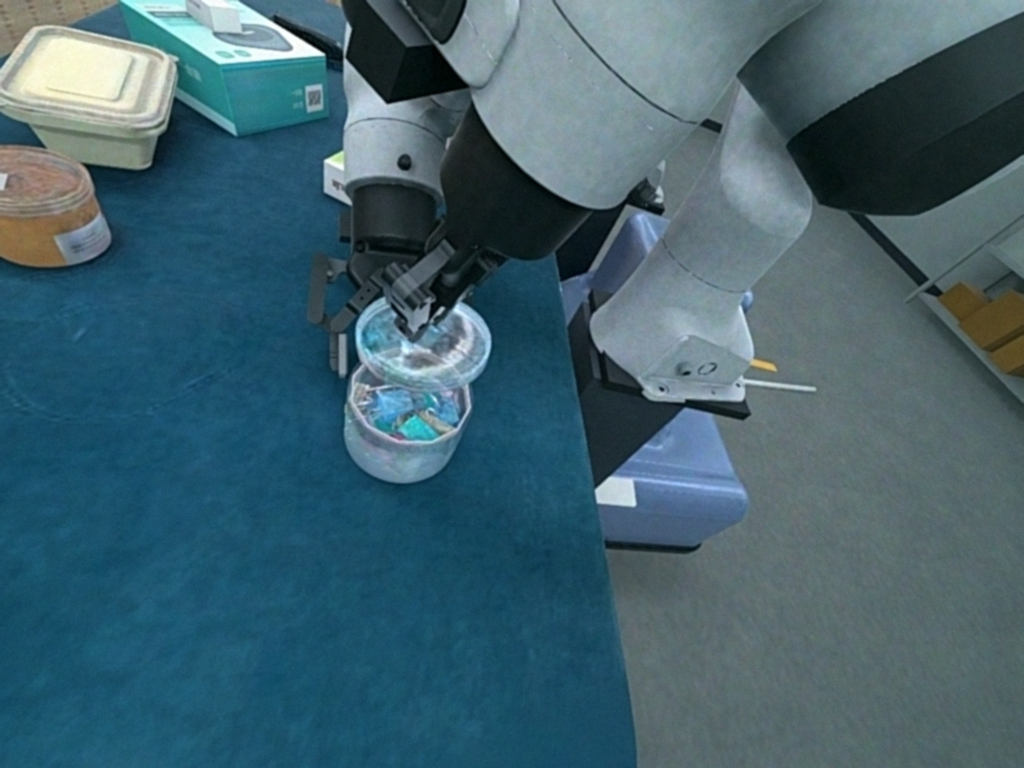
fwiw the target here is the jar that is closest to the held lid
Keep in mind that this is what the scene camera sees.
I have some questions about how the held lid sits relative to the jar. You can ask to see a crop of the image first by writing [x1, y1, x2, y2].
[280, 250, 520, 490]
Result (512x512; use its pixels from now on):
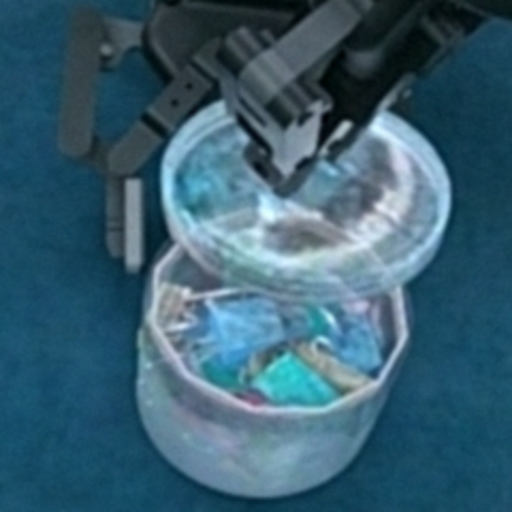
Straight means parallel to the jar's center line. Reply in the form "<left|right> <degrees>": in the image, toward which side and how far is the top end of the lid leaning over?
left 6
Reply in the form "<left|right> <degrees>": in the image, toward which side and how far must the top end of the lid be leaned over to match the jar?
right 6
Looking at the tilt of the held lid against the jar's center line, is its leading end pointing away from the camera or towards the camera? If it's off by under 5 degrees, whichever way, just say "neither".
neither
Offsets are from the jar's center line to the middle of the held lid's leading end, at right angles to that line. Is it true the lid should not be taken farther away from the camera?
Yes
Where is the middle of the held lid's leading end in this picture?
(308, 200)
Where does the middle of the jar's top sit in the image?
(284, 303)
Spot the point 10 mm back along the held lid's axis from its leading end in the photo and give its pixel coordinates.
(310, 180)
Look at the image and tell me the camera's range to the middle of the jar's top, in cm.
35.2 cm
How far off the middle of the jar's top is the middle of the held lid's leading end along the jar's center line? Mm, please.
25.9 mm
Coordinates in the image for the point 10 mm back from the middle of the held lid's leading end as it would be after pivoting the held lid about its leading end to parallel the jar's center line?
(313, 182)
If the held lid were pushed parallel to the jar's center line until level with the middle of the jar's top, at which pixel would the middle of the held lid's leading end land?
(297, 245)
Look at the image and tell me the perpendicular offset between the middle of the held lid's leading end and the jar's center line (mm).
28.9
